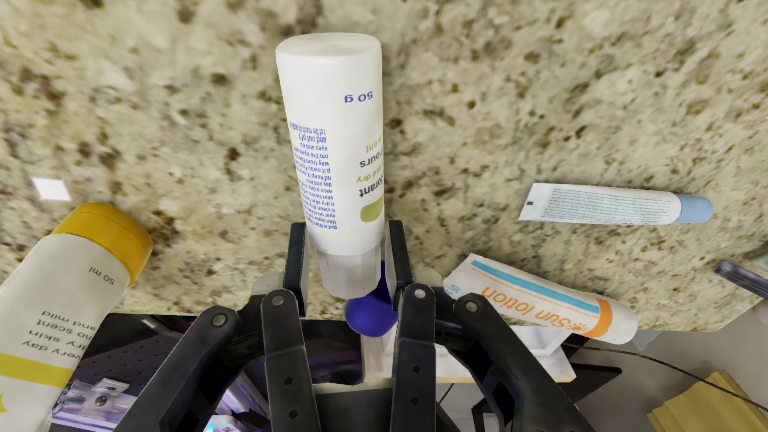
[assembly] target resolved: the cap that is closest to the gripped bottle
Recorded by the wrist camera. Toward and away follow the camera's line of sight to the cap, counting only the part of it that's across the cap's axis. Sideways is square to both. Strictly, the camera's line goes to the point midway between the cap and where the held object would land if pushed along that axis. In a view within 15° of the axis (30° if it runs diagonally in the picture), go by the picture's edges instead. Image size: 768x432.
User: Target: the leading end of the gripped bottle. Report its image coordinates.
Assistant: (351, 275)

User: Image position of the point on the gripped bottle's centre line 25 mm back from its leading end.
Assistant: (348, 242)

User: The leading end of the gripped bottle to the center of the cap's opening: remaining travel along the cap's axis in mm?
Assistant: 11.7 mm

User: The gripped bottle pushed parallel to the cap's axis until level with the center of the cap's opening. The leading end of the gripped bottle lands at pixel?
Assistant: (344, 288)

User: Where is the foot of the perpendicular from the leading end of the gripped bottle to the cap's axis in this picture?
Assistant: (396, 269)

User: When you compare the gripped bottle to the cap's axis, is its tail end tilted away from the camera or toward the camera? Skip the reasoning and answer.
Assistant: toward

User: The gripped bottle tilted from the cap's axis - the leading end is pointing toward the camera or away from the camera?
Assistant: away

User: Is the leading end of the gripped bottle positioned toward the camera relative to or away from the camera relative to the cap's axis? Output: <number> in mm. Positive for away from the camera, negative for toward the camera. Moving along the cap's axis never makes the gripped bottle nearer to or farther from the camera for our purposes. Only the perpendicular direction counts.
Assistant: -23.7

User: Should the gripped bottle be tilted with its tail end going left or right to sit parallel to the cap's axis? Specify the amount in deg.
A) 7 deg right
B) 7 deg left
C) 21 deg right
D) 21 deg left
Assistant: C

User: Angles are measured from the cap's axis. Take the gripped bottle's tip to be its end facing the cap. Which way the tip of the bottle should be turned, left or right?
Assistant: It should be turned to the left.

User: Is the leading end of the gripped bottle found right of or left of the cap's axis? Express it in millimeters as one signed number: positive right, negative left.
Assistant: -20.5

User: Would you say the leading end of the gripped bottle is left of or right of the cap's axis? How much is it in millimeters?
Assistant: 20.5 mm left
